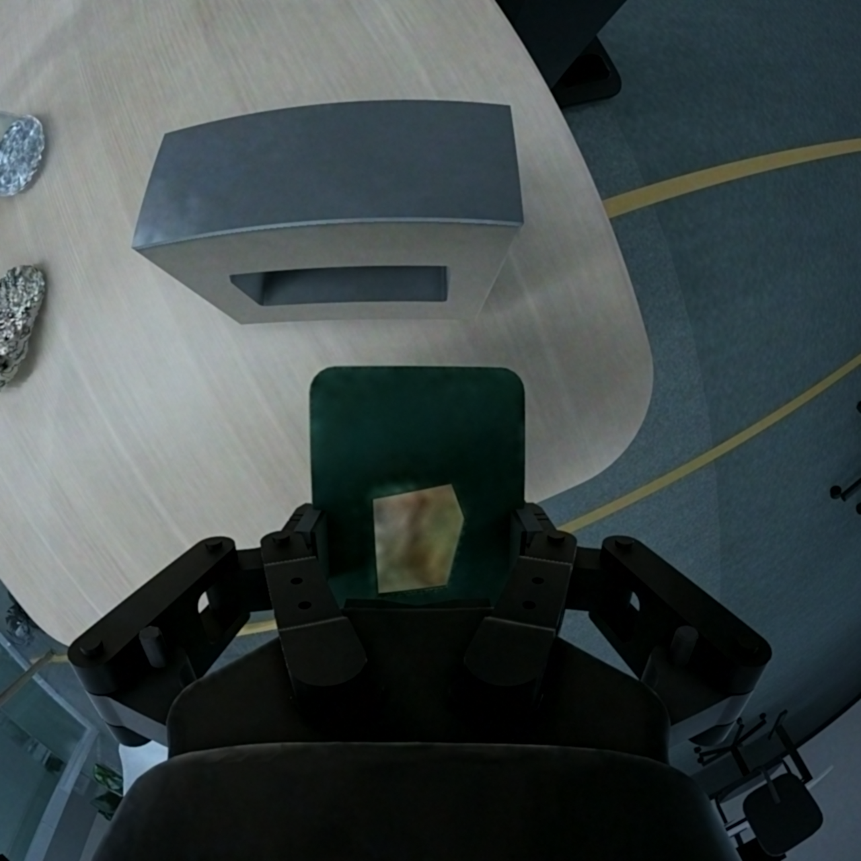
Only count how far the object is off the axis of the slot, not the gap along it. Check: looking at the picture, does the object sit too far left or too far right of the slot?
Too far right
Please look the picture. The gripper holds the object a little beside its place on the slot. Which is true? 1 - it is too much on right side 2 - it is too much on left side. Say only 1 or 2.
1
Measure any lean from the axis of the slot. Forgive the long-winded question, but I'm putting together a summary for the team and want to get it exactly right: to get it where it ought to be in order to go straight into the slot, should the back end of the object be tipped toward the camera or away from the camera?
Toward
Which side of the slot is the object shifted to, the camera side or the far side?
The far side, 2 mm.
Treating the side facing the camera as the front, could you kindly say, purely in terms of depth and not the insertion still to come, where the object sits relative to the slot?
Behind it
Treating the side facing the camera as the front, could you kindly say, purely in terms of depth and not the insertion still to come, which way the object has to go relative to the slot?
Toward the front
